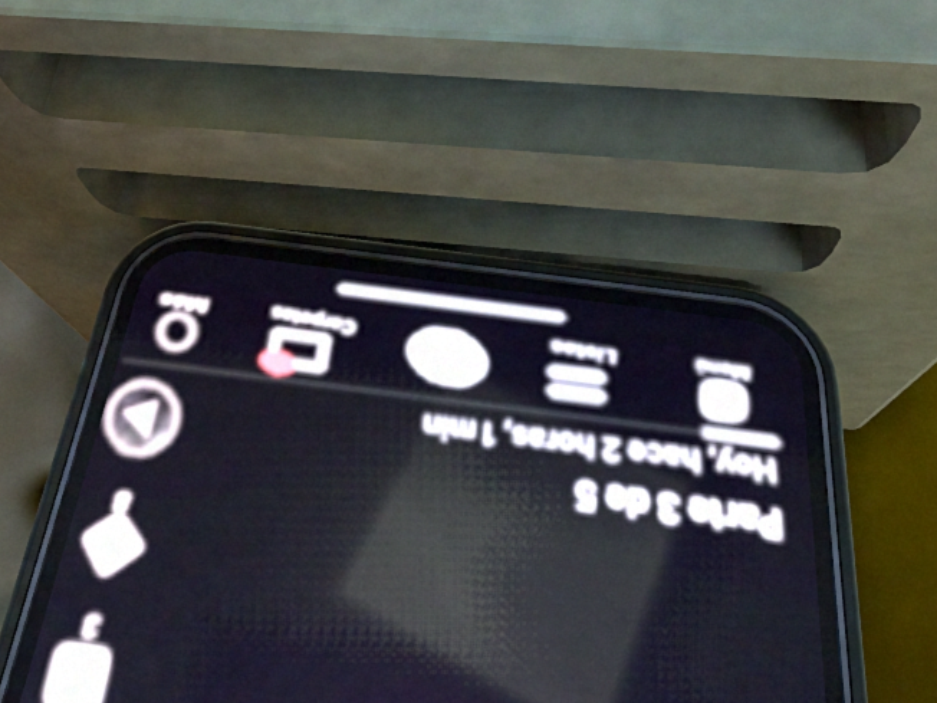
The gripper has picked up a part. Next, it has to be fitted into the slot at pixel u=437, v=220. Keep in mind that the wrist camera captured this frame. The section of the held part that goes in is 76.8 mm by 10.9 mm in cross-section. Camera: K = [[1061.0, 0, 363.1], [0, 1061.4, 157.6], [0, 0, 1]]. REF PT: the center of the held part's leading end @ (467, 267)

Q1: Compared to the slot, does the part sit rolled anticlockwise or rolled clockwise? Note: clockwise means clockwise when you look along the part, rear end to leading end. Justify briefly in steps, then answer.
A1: Across its leading end, its midline runs from (177, 230) to (773, 305)
Matched to the slot, that would run from (183, 242) to (781, 294)
So it's rolled about 5° clockwise
Final answer: Clockwise

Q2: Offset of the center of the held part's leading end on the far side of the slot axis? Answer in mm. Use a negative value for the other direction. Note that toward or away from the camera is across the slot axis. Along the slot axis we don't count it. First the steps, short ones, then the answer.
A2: Leading end at (467, 267), slot at (437, 220)
Gap along the axis ≈ 0.9 mm
Pushed straight in, it lands at (468, 259)
Its miss has a component of 35.4 px further from the camera
Scale that way ≈ 3.67 px/mm
Offset = 35.4 / 3.67 = 9.6 mm
Final answer: 9.6

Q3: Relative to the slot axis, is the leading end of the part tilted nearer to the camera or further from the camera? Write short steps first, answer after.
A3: Leading end at (467, 267)
30 mm back along its center line: (437, 543)
If it were straight, that would be at (437, 548)
The difference has a component of 3.4 px nearer to the camera
At about 1.46 px/mm, that's 3.4 / 1.46 = 2.3 mm
Its rear end leans asin(2.3 / 30) = 4° that way, so its leading end points further from the camera
Final answer: Further

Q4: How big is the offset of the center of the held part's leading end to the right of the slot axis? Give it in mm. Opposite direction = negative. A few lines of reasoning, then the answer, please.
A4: Leading end at (467, 267), slot at (437, 220)
Gap along the axis ≈ 0.9 mm
Pushed straight in, it lands at (468, 259)
Its miss has a component of 35.4 px to the right
Scale that way ≈ 9.29 px/mm
Offset = 35.4 / 9.29 = 3.8 mm
Final answer: 3.8
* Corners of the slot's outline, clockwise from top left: (69, 166), (848, 227), (816, 275), (105, 213)
